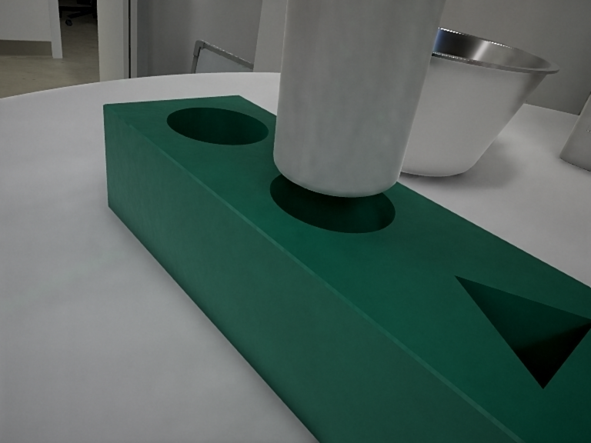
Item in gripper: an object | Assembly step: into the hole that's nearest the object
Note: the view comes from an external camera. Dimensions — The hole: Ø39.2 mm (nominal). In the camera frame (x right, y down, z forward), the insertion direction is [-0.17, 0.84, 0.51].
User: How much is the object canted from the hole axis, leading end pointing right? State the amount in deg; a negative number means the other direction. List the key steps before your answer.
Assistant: Leading end at (335, 169)
30 mm back along its center line: (353, 64)
If it were straight, that would be at (360, 65)
The difference has a component of 6.4 px left
At about 3.87 px/mm, that's 6.4 / 3.87 = 1.7 mm
Its tail end leans asin(1.7 / 30) = 3° that way, so its leading end points right
Final answer: 3

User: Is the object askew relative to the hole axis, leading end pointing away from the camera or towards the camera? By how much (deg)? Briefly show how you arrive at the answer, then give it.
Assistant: If it were straight, the object would be seen about 67° from end-on
It's seen about 64° from end-on
Its tail end leans 67 - 64 = 3° towards the camera, so its leading end points away from the camera
Final answer: away, 3°
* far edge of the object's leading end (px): (340, 145)
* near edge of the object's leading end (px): (327, 198)
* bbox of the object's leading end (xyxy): [274, 143, 396, 200]
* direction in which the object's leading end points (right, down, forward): [-0.11, 0.83, 0.54]
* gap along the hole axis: 9.8 mm
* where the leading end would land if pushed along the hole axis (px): (328, 197)
